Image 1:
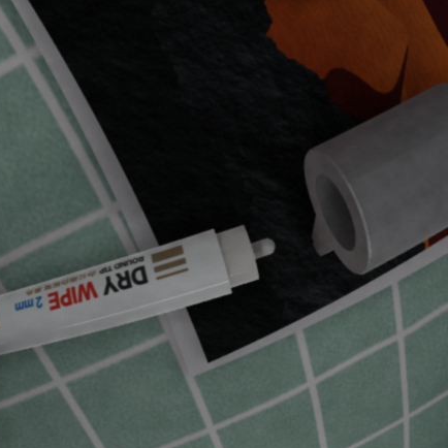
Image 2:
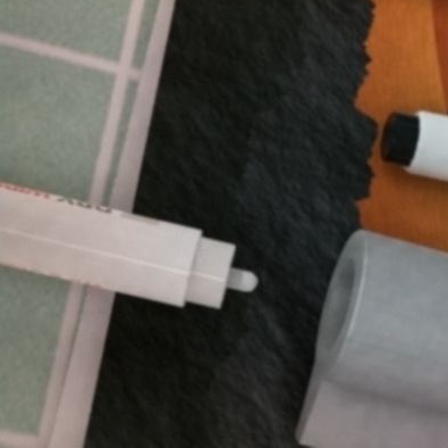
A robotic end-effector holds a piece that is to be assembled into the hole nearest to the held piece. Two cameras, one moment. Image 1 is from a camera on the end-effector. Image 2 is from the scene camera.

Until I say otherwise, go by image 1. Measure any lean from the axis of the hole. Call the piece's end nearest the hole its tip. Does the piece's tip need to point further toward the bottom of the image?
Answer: No
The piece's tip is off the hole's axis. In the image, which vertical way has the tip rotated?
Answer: Down
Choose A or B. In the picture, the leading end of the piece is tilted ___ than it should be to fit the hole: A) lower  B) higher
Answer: A
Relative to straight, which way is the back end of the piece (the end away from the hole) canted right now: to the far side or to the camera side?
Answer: Far side
